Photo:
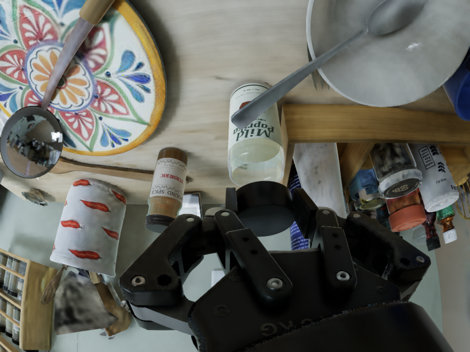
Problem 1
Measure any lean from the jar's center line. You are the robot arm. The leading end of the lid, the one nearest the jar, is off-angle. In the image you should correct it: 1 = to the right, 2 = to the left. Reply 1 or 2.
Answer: 1
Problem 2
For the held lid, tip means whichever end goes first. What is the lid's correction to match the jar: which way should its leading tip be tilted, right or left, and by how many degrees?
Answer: Right, 4 degrees
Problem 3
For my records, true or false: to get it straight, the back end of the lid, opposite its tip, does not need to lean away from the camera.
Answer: False
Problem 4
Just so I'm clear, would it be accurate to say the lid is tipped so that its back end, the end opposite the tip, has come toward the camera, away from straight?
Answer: Yes
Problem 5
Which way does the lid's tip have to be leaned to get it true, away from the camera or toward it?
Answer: Toward
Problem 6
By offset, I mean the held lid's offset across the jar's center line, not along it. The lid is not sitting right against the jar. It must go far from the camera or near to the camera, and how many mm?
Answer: Near to the camera, by 11.6 mm.
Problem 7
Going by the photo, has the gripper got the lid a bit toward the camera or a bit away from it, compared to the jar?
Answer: A bit away from the camera, 11.6 mm.
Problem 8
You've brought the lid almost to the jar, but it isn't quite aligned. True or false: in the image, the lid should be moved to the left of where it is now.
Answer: True
